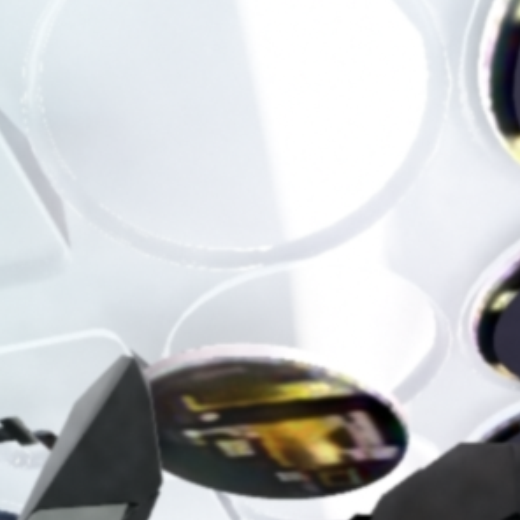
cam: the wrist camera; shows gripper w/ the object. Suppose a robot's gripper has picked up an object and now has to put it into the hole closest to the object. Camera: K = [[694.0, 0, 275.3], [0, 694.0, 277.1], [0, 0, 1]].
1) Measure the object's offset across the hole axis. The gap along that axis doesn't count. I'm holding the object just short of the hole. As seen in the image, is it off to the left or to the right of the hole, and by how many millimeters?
To the left, 8.0 mm
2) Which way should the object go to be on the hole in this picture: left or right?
right
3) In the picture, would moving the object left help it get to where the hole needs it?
No
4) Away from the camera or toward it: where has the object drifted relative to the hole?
Toward it
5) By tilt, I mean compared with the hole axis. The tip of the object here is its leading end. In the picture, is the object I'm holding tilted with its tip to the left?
No
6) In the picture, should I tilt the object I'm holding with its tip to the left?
Yes
